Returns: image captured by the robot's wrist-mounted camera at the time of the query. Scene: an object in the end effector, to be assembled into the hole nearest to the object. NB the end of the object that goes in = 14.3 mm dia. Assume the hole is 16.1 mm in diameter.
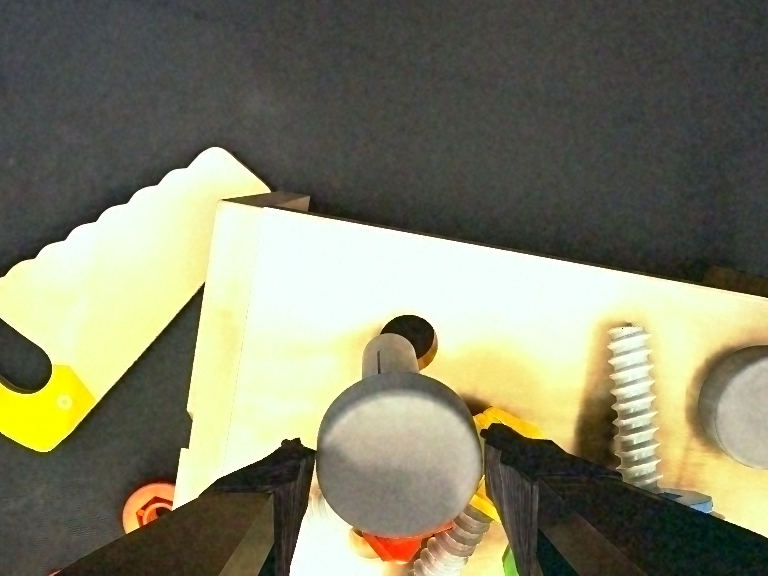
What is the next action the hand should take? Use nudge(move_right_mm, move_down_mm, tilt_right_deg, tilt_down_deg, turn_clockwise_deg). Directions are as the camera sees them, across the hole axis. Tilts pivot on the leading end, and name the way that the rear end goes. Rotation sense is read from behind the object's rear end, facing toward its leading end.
nudge(5.4, -2.2, 0, -8, 0)
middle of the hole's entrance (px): (408, 344)
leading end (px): (389, 357)
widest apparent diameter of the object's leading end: 54 px
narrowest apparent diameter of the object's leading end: 49 px
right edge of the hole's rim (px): (438, 343)
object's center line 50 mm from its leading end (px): (398, 456)

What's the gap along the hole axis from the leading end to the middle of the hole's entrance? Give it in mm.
Can't tell exactly when looking along the axis: about 0 to 17 mm. A look from the side would help.
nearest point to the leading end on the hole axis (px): (409, 349)
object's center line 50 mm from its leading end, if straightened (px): (396, 422)
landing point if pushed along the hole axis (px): (388, 351)
